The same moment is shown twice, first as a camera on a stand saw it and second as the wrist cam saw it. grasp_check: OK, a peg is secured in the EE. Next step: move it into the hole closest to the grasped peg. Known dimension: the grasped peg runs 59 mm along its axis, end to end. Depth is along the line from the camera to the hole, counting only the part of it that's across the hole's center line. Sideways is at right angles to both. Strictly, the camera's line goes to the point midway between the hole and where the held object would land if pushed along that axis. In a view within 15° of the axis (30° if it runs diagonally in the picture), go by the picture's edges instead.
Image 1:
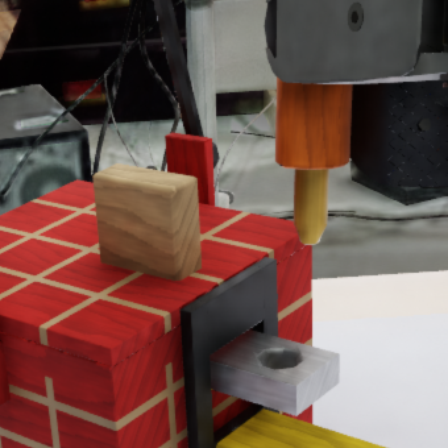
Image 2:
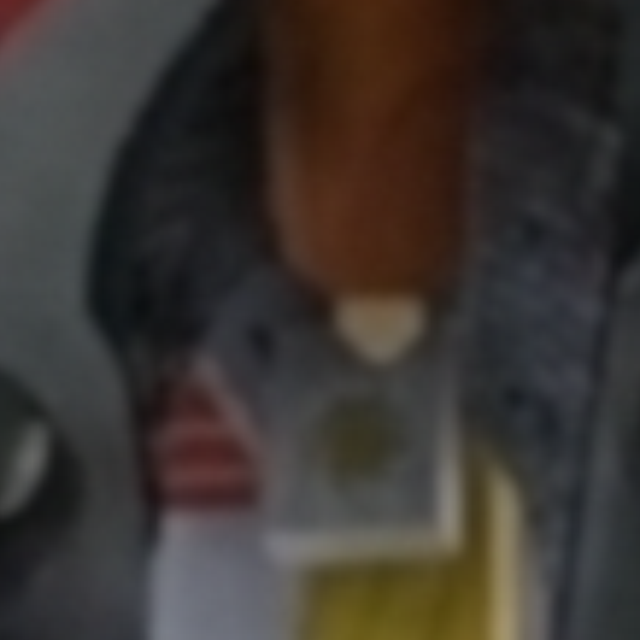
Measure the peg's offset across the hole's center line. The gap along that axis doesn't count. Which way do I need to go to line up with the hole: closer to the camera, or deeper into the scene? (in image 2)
Deeper into the scene.
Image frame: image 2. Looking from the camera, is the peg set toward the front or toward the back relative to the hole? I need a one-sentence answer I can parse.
It is set toward the front.
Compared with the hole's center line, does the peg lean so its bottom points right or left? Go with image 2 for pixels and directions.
Left
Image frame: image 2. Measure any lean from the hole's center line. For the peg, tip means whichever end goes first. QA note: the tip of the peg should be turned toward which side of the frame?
Right
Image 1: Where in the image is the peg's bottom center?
(309, 243)
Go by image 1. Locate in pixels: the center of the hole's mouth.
(279, 358)
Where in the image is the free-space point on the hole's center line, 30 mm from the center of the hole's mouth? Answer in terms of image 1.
(276, 218)
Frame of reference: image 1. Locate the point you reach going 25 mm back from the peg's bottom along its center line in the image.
(313, 113)
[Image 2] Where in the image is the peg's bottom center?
(380, 341)
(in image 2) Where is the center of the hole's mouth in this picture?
(352, 435)
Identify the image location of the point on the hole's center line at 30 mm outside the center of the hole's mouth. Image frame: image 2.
(261, 275)
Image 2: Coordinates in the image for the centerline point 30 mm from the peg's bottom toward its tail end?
(376, 100)
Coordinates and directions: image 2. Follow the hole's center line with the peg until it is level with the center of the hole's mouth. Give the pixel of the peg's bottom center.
(436, 456)
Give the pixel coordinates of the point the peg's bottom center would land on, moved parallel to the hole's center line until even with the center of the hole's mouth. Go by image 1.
(310, 346)
